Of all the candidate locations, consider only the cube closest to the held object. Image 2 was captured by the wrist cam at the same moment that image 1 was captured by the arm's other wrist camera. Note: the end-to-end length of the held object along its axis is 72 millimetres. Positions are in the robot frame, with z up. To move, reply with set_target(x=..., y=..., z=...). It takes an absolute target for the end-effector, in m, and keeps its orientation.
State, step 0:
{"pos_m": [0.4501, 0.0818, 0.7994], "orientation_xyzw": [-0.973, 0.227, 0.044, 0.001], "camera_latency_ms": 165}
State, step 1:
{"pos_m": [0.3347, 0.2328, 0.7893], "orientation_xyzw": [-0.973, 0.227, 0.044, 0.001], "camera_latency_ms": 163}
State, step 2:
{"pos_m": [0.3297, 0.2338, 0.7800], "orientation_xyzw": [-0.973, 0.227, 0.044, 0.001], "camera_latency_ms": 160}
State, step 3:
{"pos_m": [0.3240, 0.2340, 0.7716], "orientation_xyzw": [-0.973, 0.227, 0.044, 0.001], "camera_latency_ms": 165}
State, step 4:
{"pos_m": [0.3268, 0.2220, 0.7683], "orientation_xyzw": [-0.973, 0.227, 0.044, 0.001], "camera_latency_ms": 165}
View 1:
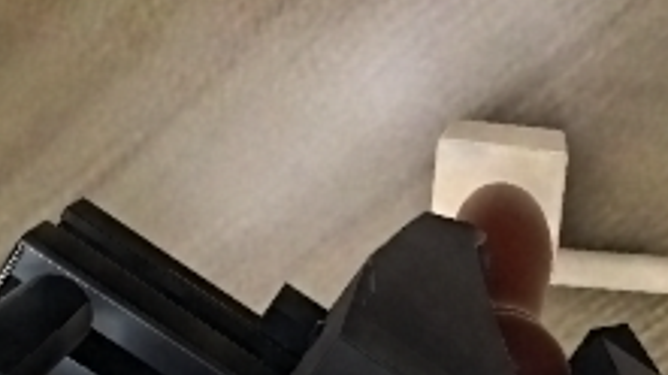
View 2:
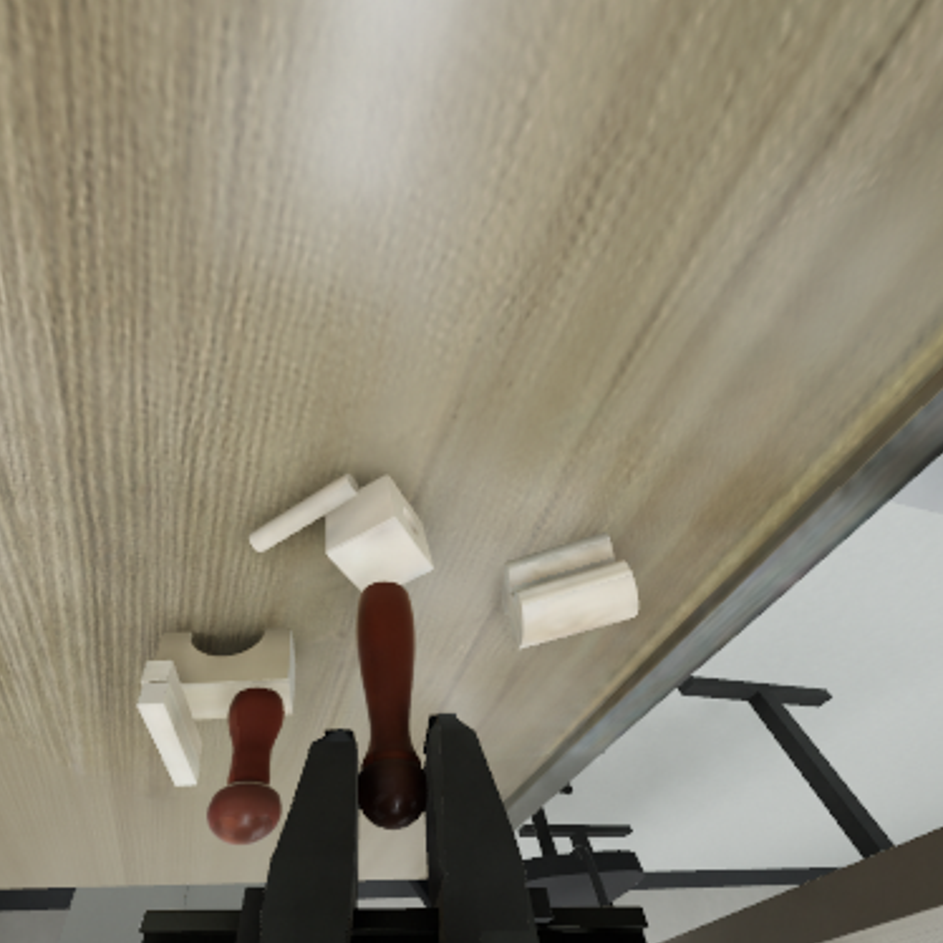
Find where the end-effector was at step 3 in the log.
[0.3240, 0.2340, 0.7716]

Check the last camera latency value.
165 ms
